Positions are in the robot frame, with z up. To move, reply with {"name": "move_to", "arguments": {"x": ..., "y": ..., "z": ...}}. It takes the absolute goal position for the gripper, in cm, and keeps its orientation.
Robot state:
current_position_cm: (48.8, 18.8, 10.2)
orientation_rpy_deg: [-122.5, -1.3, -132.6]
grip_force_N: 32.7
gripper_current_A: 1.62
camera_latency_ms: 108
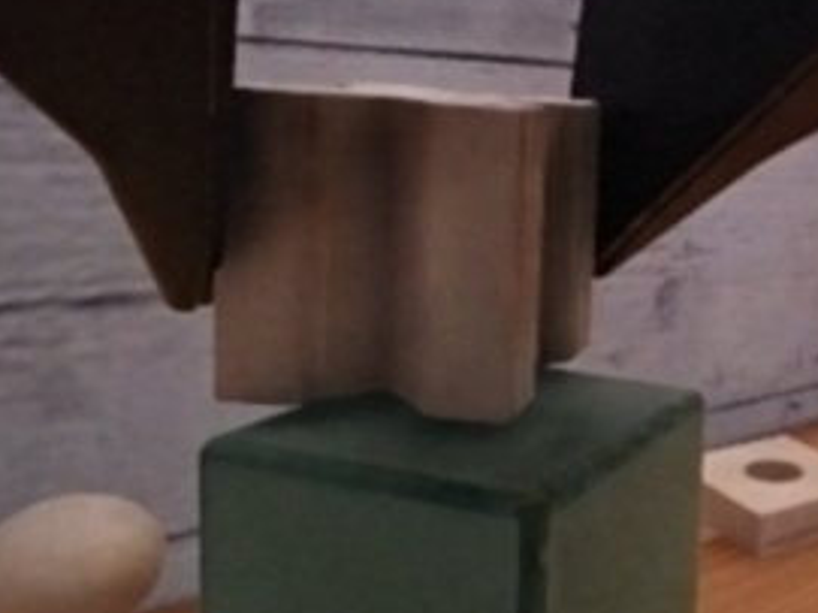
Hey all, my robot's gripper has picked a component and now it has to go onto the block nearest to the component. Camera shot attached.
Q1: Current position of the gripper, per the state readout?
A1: (48.8, 18.8, 10.2)
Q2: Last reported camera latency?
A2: 108 ms
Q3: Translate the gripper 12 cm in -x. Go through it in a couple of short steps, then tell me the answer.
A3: Now at (48.8, 18.8, 10.2)
Move by (-12.0, 0.0, 0.0)
x: 48.8 - 12.0 = 36.8
y: 18.8 + 0.0 = 18.8
z: 10.2 + 0.0 = 10.2
Answer: {"name": "move_to", "arguments": {"x": 36.8, "y": 18.8, "z": 10.2}}
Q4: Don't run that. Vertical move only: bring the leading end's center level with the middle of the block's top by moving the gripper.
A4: {"name": "move_to", "arguments": {"x": 48.8, "y": 18.8, "z": 10.1}}
